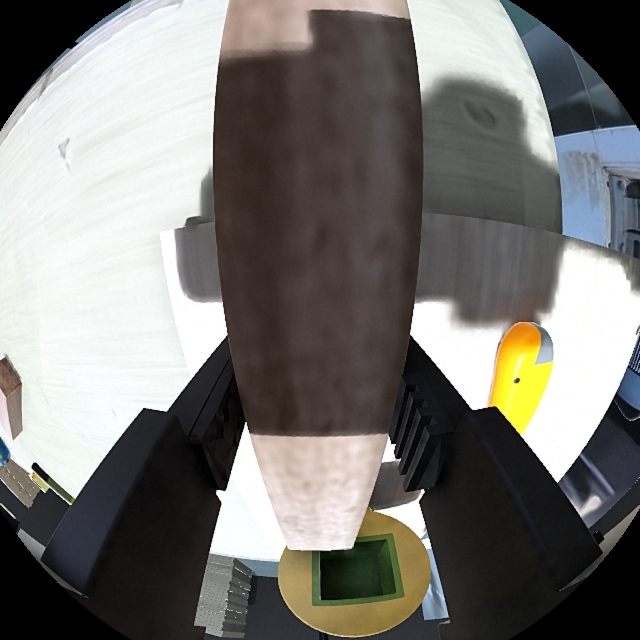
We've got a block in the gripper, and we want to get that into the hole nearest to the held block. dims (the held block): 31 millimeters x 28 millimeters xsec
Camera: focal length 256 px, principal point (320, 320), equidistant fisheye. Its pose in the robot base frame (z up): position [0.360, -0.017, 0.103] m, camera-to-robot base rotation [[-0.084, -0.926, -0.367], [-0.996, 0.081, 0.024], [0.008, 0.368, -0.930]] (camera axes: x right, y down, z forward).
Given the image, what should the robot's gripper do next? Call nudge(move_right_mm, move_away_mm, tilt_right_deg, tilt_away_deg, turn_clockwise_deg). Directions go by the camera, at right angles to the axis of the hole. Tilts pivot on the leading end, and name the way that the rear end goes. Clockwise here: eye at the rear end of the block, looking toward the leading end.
nudge(21.0, -20.7, -1, 2, 0)

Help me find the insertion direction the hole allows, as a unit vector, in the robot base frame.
[-1.00, 0.07, 0.00]

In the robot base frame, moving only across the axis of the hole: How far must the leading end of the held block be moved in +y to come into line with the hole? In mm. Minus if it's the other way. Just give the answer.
-17.4

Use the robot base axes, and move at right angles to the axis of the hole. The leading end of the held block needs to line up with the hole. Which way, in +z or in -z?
+z

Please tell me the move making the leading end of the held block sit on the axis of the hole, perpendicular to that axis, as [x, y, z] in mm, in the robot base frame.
[-1.2, -17.4, 23.8]
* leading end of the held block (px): (319, 526)
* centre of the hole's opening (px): (356, 569)
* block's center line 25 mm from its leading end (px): (319, 508)
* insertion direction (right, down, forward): [0.02, 0.93, 0.37]
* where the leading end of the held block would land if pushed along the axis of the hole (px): (320, 532)
